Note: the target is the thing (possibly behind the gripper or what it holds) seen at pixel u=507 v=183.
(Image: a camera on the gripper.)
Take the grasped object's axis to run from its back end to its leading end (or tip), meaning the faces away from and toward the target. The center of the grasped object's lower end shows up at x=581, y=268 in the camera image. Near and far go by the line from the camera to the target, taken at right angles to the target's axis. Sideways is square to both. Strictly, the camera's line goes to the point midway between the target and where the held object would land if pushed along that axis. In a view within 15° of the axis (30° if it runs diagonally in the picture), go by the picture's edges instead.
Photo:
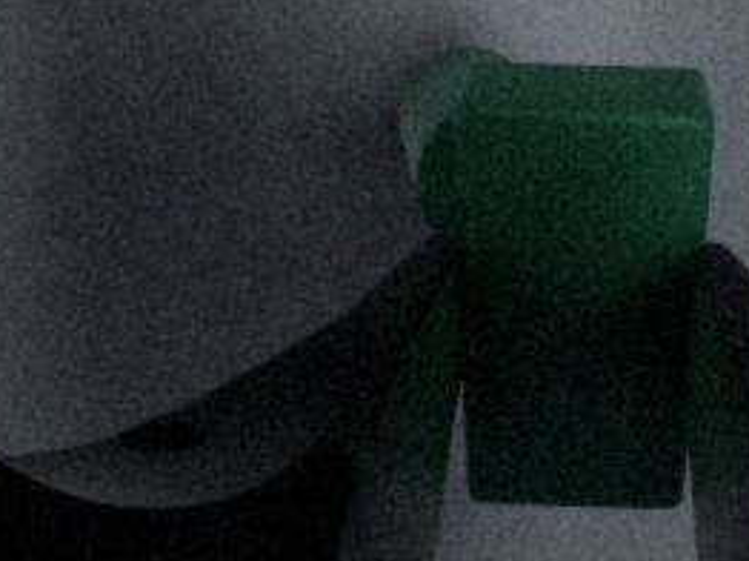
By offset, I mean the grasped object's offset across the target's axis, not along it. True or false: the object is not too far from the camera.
False
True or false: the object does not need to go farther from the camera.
True
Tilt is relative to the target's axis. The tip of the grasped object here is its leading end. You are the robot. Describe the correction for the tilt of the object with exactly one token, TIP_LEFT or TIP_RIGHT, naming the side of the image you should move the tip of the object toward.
TIP_LEFT
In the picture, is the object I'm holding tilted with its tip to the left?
No
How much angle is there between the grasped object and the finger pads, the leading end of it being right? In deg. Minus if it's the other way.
0
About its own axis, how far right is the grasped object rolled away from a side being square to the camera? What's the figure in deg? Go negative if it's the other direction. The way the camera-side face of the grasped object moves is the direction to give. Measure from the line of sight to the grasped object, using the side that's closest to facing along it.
-1
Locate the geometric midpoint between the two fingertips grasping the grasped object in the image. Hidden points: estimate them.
x=581, y=227
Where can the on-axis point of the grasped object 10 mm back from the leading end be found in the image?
x=579, y=308
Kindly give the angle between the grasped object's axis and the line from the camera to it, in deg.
31
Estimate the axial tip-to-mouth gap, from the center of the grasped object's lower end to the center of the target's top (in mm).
39.2
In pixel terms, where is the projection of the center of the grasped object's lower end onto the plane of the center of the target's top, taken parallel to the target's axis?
x=533, y=193
